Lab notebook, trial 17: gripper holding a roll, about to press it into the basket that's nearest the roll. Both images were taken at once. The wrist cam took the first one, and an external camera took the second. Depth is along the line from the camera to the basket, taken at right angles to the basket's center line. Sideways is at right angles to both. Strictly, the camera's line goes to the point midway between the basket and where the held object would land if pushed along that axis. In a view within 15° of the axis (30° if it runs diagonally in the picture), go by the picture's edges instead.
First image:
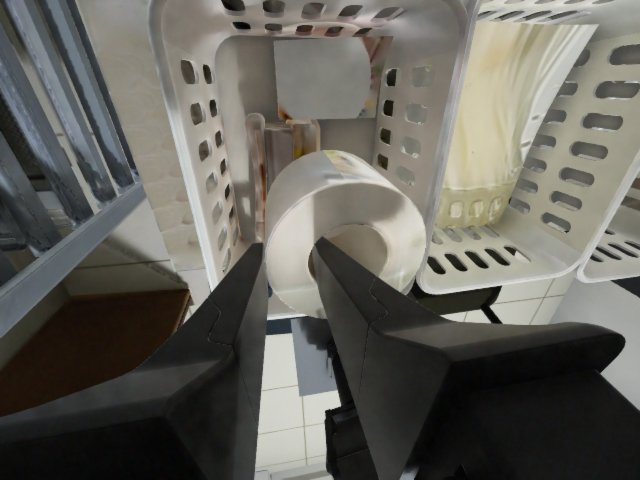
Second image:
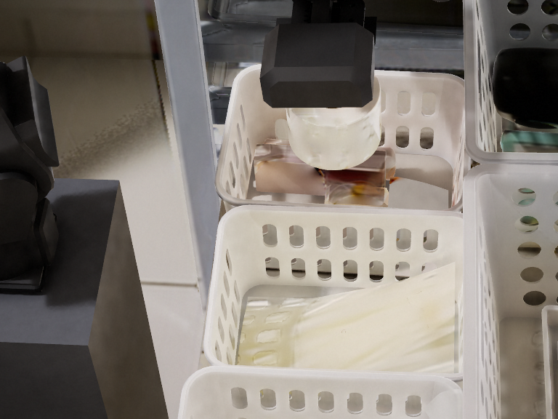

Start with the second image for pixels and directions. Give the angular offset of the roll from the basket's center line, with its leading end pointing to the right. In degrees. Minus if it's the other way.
1
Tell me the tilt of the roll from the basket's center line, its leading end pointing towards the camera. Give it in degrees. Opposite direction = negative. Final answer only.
-1
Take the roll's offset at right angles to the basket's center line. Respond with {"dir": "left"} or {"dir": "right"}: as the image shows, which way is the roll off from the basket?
{"dir": "left"}
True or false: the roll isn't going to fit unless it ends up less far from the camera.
False
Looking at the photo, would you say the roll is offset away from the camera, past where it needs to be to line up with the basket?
No
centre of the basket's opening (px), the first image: (320, 195)
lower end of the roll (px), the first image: (326, 212)
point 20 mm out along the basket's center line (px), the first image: (328, 212)
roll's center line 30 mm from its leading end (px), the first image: (341, 244)
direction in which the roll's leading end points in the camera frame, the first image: [-0.17, -0.51, 0.84]
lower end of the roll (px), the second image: (334, 134)
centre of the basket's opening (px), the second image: (346, 135)
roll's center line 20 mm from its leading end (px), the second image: (333, 113)
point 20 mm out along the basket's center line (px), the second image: (346, 115)
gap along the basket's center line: 3.8 mm
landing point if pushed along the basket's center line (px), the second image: (334, 138)
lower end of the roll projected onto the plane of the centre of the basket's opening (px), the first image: (325, 209)
